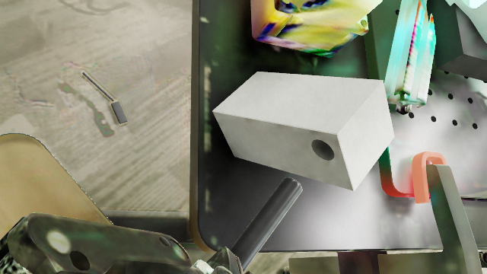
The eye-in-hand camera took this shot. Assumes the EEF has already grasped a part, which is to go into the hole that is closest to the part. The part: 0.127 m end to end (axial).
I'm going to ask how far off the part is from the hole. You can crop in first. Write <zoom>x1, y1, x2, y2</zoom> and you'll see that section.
<zoom>220, 114, 380, 274</zoom>
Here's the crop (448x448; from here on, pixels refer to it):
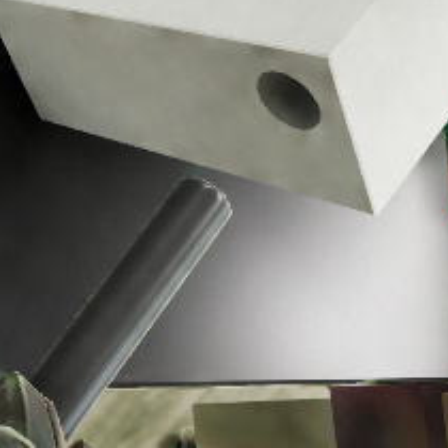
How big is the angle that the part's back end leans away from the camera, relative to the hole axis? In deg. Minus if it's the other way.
6
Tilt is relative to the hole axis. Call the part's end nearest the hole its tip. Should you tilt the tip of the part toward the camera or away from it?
away
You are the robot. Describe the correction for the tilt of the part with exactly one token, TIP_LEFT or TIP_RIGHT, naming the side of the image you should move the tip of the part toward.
TIP_RIGHT
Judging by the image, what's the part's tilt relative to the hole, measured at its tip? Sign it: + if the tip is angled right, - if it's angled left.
-4°
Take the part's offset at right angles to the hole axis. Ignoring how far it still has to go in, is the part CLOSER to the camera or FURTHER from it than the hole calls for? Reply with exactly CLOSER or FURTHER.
CLOSER
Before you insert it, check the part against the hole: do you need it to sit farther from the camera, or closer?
Farther
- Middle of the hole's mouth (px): (288, 100)
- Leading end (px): (208, 192)
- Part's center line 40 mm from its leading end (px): (70, 381)
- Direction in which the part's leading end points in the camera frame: [0.59, -0.70, 0.40]
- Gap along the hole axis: 29.4 mm
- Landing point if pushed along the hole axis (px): (300, 85)
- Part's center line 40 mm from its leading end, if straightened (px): (61, 364)
